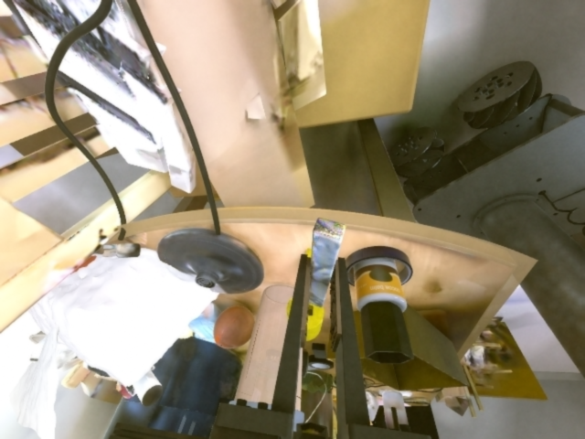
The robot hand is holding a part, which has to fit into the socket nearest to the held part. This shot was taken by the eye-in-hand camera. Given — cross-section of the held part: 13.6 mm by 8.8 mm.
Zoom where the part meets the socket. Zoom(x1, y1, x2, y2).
zoom(270, 250, 370, 350)
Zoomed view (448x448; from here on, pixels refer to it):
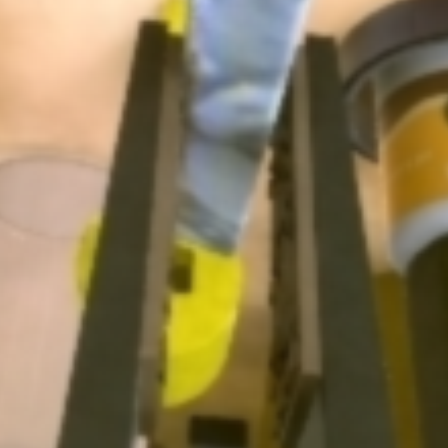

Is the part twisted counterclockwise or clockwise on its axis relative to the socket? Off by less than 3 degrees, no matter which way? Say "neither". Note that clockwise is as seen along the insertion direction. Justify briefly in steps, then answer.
Across its leading end, its midline runs from [174, 215] to [240, 239]
Matched to the socket, that would run from [173, 223] to [241, 231]
So it's rolled about 15° clockwise
Answer: clockwise

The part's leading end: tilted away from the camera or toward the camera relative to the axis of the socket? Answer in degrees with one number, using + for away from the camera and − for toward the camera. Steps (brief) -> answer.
If it were straight, the part would be seen about 26° from end-on
It's seen about 16° from end-on
Its tail end leans 26 - 16 = 10° toward the camera, so its leading end points away from the camera
Answer: 10

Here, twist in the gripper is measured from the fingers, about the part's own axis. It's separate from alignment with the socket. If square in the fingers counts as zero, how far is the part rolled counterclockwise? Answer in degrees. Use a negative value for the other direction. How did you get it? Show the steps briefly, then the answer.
Across its leading end, its midline runs from [174, 215] to [240, 239]
Square in the fingers, that would run from [173, 223] to [241, 231]
So it's rolled about 15° clockwise
Answer: -15

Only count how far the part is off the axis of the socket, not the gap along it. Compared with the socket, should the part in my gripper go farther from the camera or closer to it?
It should go farther from the camera.

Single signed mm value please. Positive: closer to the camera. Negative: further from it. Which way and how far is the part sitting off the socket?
3.2

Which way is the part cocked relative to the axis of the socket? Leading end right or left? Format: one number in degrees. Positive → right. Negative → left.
0
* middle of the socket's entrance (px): [159, 267]
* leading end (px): [207, 227]
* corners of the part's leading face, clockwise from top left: [181, 194], [246, 218], [233, 261], [167, 236]
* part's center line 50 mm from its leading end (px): [223, 138]
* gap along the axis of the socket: 29.3 mm
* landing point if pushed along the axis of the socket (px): [197, 288]
